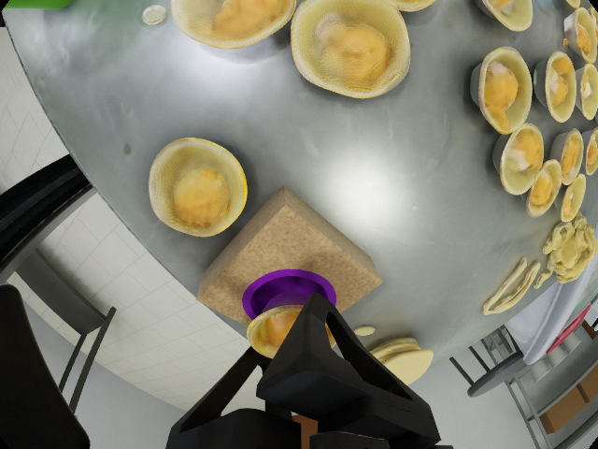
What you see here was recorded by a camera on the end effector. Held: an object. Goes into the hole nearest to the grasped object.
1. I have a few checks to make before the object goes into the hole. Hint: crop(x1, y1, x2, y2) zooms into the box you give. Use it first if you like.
crop(180, 220, 350, 390)
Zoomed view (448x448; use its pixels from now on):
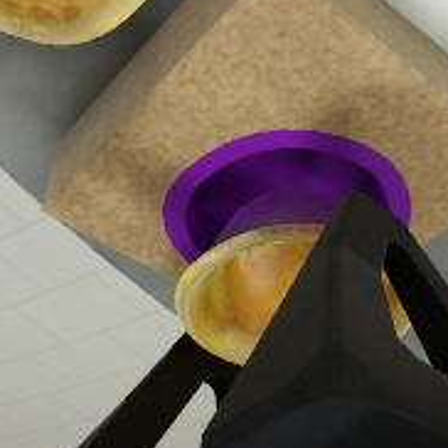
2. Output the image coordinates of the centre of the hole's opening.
(288,223)
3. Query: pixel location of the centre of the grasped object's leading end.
(292,235)
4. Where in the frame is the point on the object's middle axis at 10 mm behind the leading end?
(295,266)
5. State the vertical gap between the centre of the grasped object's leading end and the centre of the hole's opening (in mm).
2.8 mm
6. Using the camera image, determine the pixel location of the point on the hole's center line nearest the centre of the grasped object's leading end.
(289,232)
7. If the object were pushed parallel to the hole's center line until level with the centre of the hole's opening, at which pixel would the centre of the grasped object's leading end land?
(291,226)
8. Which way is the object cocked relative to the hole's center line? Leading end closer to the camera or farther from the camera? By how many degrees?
farther, 5 deg
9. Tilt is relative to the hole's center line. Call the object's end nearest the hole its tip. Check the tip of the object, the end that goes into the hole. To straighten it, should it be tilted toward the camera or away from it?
Toward the camera
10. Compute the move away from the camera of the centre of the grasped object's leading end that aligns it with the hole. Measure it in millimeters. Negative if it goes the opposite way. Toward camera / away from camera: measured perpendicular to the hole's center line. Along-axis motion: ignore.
-1.2
